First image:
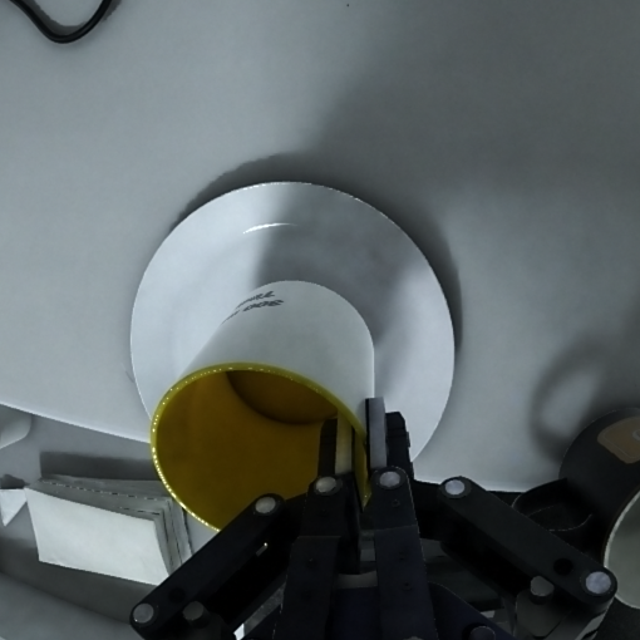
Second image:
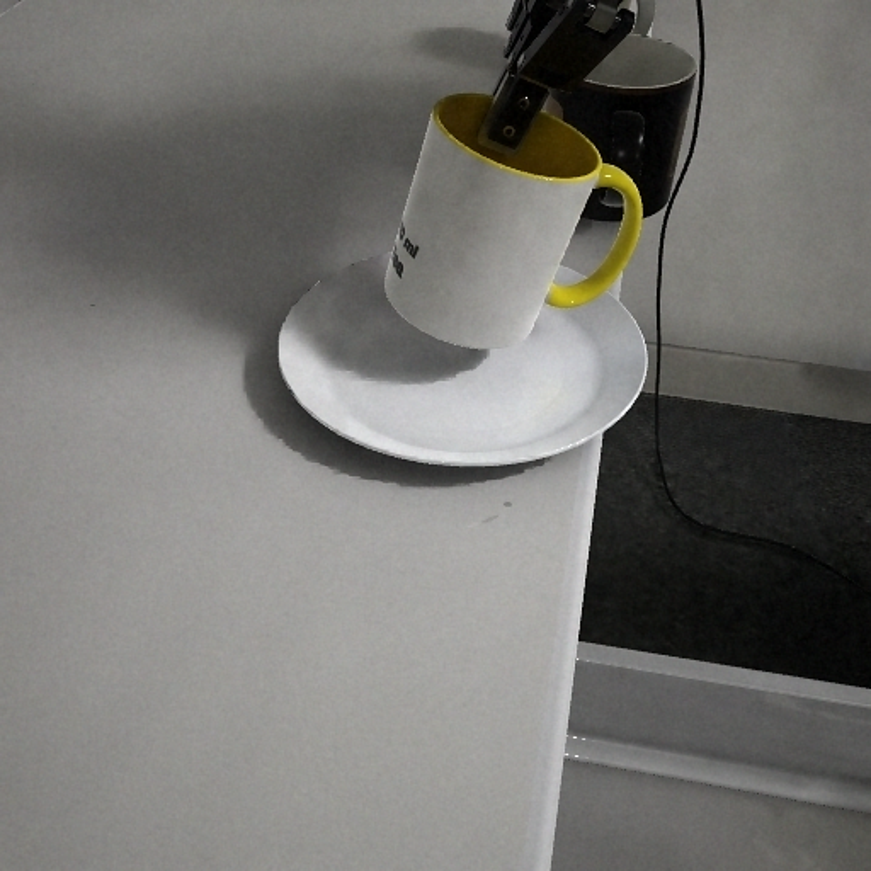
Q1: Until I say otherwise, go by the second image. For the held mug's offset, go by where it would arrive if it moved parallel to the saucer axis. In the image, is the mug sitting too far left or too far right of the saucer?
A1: Left
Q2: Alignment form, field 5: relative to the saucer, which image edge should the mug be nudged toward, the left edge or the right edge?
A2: Right edge
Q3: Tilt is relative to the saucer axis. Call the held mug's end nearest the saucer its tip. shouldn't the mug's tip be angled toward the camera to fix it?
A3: no
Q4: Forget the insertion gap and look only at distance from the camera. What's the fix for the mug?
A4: Move it toward the camera.
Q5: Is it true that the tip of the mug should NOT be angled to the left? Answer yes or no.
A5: yes
